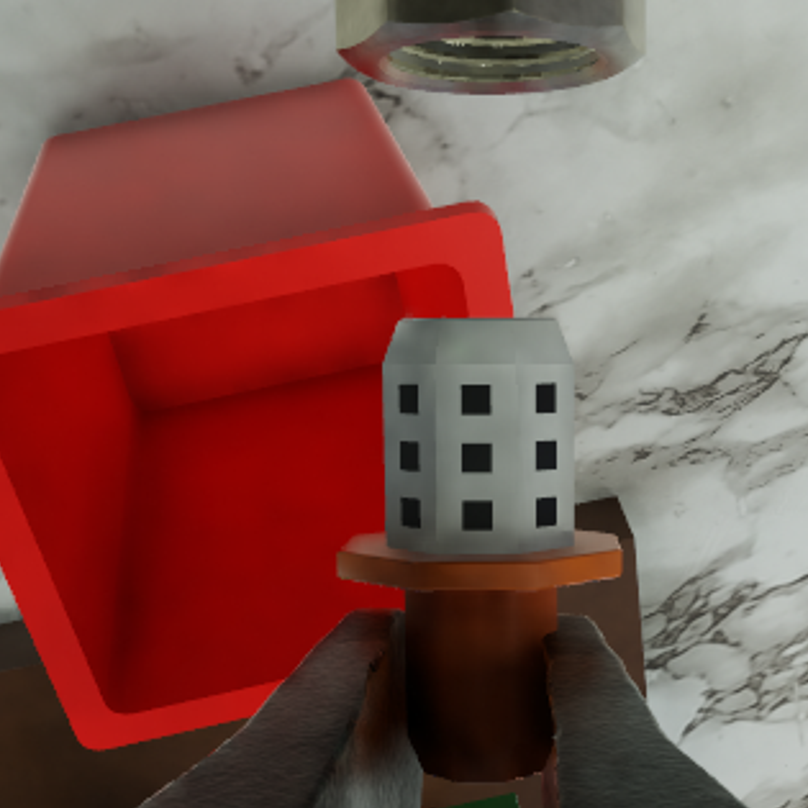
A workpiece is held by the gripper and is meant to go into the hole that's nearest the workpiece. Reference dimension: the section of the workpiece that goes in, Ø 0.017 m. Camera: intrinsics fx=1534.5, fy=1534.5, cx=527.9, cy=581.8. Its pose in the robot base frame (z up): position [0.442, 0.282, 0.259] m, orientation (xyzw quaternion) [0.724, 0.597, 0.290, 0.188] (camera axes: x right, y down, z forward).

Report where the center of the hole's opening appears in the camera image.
(493, 65)
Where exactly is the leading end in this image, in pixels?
(478, 318)
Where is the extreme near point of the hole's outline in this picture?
(493, 38)
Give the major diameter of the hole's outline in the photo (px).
213
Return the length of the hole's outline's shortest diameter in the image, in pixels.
49
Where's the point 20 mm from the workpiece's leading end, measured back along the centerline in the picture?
(481, 537)
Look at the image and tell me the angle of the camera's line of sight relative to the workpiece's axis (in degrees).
89
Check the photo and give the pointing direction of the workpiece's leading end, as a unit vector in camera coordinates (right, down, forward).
[-0.01, -0.99, -0.15]
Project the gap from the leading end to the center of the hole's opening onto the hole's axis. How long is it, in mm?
22.3 mm
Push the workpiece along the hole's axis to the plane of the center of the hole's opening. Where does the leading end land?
(474, 65)
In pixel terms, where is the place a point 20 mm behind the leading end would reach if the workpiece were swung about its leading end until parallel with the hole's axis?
(483, 538)
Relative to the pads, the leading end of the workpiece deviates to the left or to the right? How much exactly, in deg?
1° right
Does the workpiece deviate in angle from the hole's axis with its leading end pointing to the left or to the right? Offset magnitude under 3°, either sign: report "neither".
neither
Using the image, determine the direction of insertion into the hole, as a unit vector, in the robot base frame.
[-0.82, 0.19, -0.54]
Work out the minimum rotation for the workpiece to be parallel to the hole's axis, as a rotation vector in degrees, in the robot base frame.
[-1, -3, 0]
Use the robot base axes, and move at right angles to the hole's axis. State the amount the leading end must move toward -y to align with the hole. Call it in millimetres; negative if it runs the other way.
-1.7
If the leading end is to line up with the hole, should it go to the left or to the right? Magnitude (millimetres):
1.7 mm right
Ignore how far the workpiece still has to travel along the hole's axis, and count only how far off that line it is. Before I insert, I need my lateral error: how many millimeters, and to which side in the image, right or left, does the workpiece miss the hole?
1.7 mm, left
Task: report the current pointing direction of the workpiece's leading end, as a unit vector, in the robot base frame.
[-0.85, 0.20, -0.49]
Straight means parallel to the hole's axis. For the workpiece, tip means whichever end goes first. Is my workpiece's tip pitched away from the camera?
No.
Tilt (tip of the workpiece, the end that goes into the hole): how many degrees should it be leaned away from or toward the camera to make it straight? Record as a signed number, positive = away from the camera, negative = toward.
3°
